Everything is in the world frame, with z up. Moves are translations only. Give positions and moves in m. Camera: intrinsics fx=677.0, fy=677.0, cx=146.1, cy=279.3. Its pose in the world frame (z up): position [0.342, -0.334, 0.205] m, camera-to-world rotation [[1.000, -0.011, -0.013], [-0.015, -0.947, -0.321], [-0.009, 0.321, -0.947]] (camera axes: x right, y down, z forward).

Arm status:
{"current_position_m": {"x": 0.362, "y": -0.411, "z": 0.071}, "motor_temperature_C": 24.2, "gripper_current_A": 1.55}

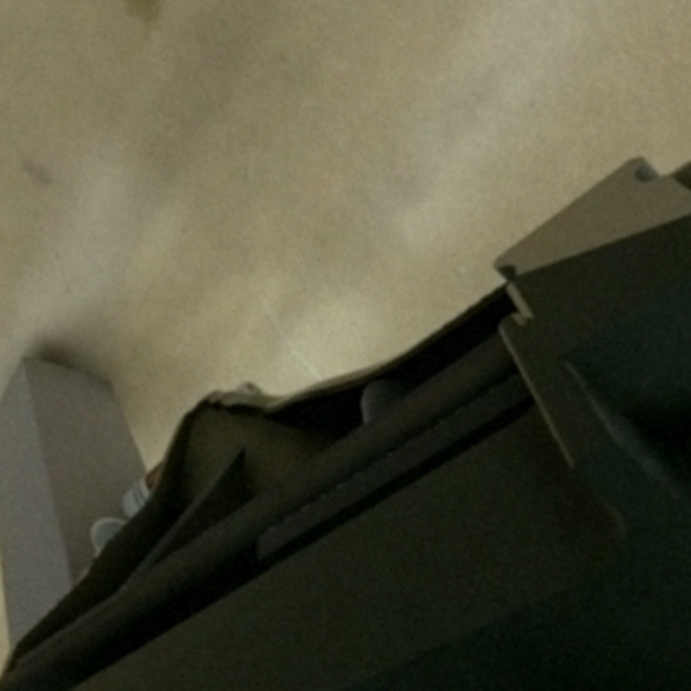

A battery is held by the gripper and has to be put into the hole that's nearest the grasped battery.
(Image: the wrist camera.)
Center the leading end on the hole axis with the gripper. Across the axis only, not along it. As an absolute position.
{"x": 0.361, "y": -0.410, "z": 0.078}

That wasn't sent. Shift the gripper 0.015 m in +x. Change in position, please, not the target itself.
{"x": 0.015, "y": 0.000, "z": 0.000}
